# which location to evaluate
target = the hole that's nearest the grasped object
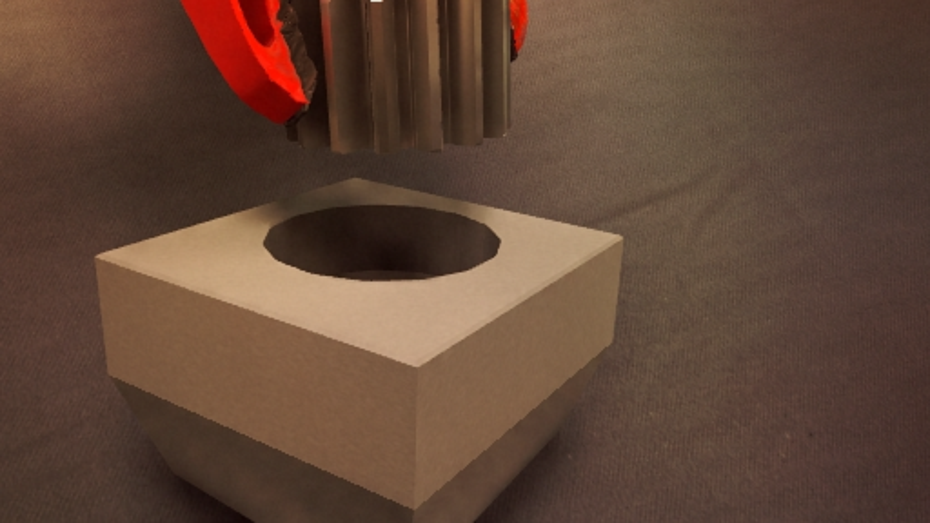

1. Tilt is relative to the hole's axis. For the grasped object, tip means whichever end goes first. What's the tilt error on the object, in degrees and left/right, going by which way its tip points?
4° right

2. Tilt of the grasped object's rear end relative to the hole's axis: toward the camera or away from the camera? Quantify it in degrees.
Away, 1°

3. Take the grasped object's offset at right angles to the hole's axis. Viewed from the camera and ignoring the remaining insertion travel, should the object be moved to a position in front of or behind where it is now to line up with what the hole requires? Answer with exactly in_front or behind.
in_front

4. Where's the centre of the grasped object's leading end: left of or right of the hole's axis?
Right

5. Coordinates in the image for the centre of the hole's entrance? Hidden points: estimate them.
(383, 238)

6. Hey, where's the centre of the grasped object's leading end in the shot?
(399, 131)

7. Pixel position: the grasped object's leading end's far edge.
(399, 113)

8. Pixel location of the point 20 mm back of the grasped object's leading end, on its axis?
(394, 23)

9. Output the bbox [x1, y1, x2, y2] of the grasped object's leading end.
[287, 113, 509, 155]

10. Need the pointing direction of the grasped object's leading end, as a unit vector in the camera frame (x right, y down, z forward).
[0.03, 0.94, 0.33]

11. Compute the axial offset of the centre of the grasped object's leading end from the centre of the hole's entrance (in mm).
19 mm

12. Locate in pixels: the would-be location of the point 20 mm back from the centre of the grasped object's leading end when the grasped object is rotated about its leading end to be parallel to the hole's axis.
(401, 23)

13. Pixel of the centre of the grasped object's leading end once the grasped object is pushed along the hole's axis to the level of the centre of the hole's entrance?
(398, 228)

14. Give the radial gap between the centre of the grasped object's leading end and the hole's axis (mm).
7 mm

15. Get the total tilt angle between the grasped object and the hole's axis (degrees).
4°
